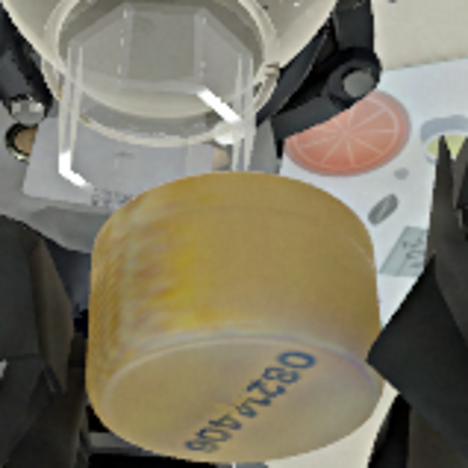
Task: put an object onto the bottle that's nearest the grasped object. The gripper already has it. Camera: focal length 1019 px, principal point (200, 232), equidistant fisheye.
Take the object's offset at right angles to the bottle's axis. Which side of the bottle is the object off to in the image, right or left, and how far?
Right, 9 mm
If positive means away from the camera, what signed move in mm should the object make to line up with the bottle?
+2 mm
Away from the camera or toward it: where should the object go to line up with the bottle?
Away from it
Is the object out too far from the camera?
No
